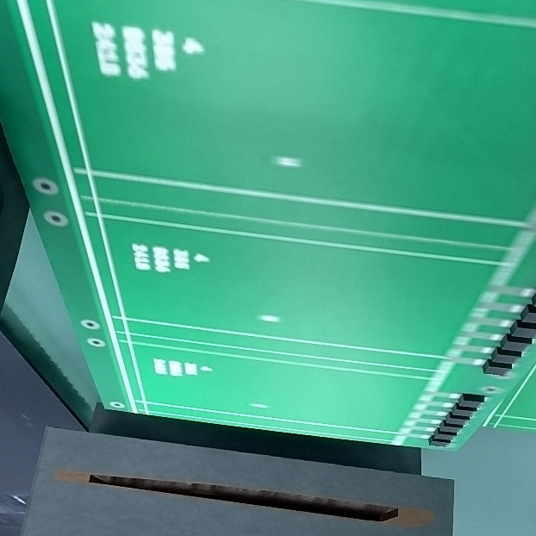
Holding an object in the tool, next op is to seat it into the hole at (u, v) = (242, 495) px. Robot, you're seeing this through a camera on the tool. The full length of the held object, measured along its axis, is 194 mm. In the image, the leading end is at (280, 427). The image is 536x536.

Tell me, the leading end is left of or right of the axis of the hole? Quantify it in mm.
9.5 mm right
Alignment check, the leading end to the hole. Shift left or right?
left
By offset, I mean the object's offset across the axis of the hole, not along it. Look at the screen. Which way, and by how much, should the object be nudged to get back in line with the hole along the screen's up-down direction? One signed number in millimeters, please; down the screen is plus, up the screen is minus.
+12.1 mm
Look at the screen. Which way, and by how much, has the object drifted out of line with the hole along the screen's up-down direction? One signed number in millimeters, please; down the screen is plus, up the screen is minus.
-12.1 mm
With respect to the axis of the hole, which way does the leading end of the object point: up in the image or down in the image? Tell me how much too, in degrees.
10 degrees down
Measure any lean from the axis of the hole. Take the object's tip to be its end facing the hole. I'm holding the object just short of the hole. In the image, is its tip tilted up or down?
Down
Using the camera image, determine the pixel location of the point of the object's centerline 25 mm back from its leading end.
(289, 383)
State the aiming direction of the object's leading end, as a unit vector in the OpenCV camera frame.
[-0.05, 0.53, 0.85]
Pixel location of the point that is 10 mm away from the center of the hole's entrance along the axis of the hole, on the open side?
(241, 491)
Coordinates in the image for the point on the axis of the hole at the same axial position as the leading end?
(238, 483)
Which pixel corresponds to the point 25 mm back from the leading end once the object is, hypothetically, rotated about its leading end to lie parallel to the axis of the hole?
(282, 405)
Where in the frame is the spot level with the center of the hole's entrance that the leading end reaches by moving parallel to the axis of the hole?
(278, 448)
